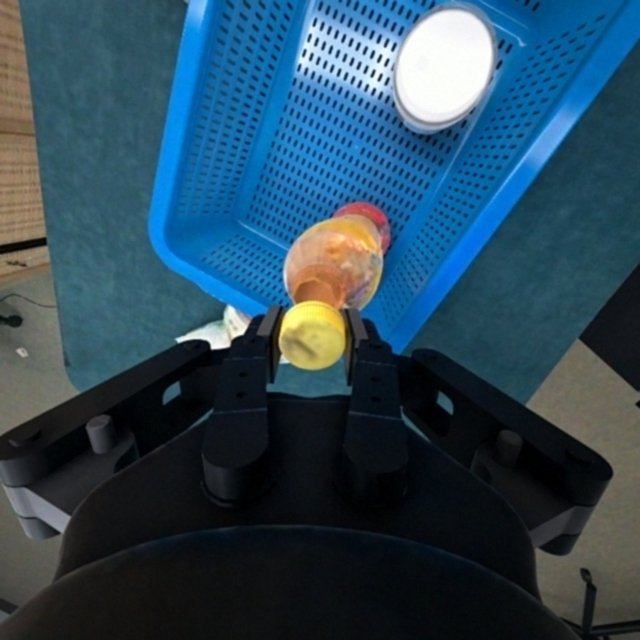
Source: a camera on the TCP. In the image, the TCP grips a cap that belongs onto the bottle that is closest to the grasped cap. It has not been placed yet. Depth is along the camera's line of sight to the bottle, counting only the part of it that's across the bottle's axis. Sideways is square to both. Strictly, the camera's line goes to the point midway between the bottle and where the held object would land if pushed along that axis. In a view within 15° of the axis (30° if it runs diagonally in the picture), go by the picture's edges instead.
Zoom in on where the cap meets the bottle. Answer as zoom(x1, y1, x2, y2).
zoom(250, 240, 400, 390)
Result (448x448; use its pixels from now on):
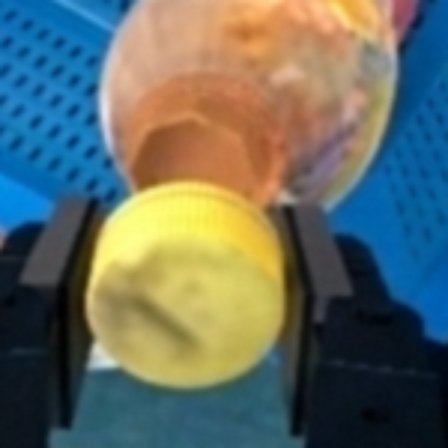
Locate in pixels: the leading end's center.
[188, 264]
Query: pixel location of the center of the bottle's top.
[188, 177]
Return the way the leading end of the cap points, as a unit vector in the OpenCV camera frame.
[0.00, -0.52, 0.85]
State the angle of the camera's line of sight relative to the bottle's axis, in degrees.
25°
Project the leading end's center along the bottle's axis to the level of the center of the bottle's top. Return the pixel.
[216, 213]
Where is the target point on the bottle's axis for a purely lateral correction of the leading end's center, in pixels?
[157, 225]
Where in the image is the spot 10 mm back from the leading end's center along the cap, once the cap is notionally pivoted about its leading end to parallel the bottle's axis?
[173, 293]
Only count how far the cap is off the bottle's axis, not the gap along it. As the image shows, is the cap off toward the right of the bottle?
Yes
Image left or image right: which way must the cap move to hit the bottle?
Image left
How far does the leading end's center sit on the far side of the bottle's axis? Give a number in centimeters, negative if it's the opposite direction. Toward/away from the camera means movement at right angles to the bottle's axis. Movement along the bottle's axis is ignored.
0.34
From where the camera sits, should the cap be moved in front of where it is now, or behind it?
in front
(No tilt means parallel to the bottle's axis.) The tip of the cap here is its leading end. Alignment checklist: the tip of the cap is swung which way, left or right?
left
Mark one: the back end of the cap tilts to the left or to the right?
right
